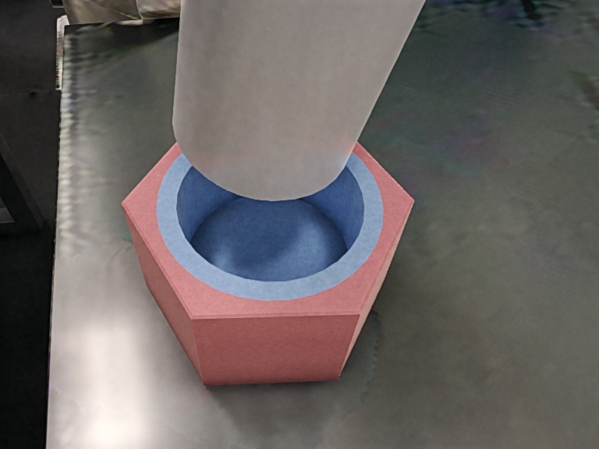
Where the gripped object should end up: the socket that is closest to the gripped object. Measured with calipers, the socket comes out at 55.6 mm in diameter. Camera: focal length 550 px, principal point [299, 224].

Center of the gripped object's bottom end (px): [262, 133]
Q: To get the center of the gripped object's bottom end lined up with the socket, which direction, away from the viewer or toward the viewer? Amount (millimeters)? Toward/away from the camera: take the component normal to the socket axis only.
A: 19.1 mm toward
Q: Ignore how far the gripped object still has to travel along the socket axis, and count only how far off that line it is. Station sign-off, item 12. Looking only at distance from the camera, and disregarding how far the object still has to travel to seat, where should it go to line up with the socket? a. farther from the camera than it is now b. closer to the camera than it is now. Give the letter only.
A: b
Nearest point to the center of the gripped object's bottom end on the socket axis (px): [272, 182]
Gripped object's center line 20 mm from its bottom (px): [275, 85]
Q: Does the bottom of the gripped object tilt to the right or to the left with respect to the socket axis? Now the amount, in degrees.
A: 9.7° left
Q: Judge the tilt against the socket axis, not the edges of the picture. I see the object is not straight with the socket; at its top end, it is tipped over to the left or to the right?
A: It is tipped to the right.
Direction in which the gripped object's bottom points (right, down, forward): [-0.24, 0.54, 0.81]
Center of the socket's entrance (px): [271, 200]
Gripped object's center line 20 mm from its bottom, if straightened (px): [263, 81]
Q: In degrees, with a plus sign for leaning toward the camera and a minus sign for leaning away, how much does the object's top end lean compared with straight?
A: +2.5°
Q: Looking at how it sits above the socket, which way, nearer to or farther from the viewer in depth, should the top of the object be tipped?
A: Away from the viewer
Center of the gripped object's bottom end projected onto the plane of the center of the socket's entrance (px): [261, 153]
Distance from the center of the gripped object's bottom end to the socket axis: 19.4 mm
